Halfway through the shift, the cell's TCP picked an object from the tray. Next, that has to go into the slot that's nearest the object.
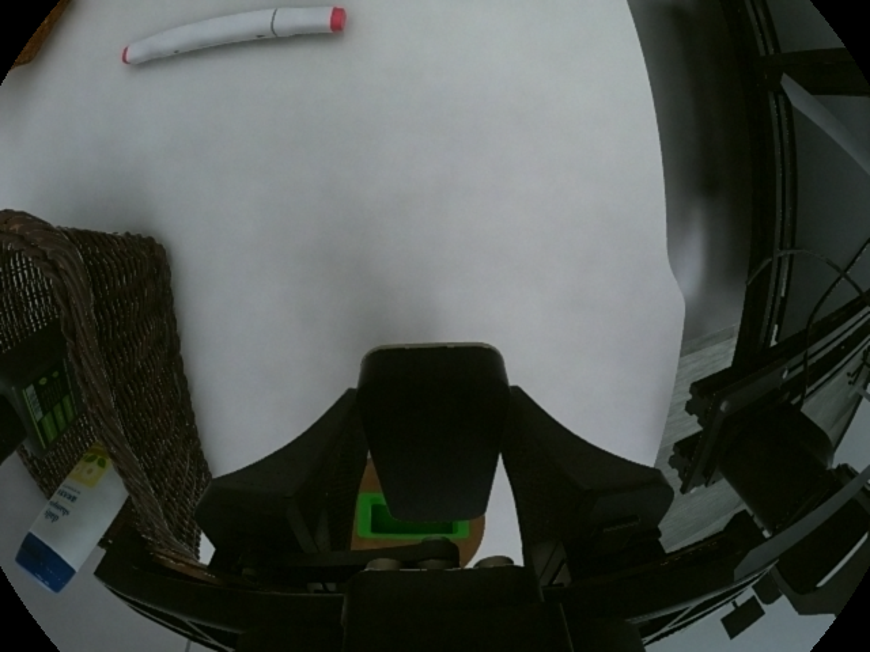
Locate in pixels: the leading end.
[437, 508]
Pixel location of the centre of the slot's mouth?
[413, 516]
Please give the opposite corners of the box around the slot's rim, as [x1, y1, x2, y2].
[368, 497, 458, 533]
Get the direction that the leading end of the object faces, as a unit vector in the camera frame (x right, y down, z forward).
[0.02, 0.81, 0.58]
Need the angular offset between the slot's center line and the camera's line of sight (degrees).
11°
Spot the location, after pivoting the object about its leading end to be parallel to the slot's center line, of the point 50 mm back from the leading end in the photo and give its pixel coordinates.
[452, 484]
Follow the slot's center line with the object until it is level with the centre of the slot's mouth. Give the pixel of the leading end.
[432, 517]
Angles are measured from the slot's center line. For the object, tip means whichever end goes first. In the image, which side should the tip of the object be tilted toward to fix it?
Left
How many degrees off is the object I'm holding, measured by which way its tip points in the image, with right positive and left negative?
8°
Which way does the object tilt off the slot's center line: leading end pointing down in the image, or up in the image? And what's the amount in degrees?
Down, 12°
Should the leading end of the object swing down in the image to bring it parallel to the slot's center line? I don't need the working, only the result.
No
